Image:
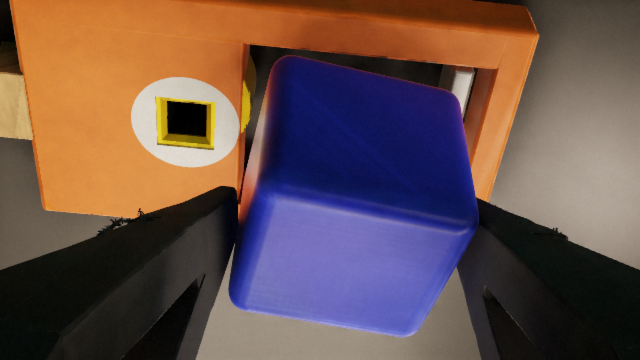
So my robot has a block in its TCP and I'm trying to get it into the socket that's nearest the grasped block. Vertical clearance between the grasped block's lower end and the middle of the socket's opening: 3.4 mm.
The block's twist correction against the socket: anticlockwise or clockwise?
The twist correction is anticlockwise.

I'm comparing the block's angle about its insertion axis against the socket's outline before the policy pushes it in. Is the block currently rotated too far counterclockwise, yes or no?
No.

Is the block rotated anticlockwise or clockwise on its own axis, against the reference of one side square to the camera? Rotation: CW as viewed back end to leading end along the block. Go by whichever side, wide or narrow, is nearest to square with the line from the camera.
clockwise

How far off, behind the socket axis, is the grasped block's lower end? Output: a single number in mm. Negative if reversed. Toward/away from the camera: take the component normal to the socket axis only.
-4.2

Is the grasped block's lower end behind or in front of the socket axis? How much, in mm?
in front, 4.2 mm

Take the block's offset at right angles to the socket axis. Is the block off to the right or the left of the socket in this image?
The left

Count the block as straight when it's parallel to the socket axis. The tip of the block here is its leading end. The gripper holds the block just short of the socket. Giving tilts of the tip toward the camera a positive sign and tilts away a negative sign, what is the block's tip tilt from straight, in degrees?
+6°

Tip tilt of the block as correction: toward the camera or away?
As correction, the tip should be tilted 6° away from the camera.

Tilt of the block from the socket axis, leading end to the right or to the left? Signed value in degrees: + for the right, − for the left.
0

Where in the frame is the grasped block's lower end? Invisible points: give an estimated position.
(347, 134)

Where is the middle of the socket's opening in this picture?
(357, 140)

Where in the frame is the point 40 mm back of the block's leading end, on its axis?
(347, 271)

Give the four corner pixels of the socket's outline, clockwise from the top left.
(242, 43), (496, 69), (454, 223), (235, 203)

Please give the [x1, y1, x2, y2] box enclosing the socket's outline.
[235, 43, 496, 223]

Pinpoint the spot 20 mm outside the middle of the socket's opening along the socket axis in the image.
(358, 194)

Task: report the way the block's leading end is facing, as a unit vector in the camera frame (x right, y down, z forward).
[0.03, -0.69, 0.72]

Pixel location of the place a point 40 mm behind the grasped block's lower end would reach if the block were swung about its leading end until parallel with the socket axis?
(347, 256)

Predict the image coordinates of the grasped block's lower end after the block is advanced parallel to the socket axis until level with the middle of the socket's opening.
(347, 125)
